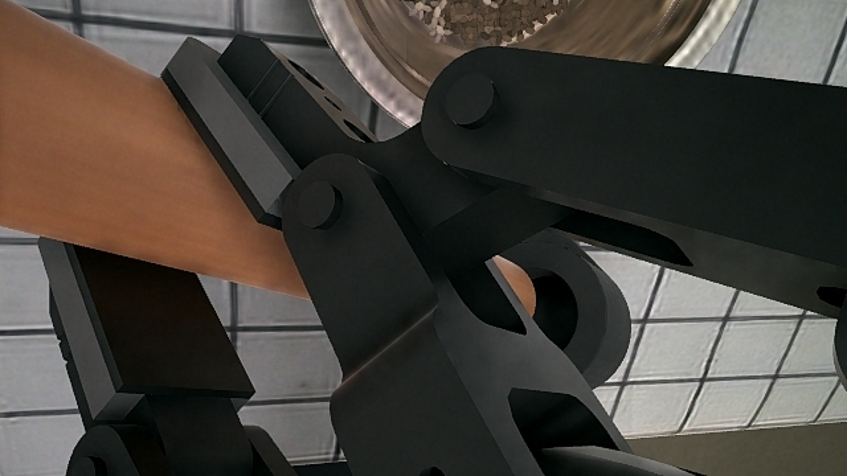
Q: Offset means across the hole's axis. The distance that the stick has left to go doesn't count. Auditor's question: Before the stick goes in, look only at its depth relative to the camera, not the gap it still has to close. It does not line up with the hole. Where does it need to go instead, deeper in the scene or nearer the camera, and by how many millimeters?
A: Nearer the camera, 8.0 mm
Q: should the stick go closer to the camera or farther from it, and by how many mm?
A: closer to the camera, 8.0 mm
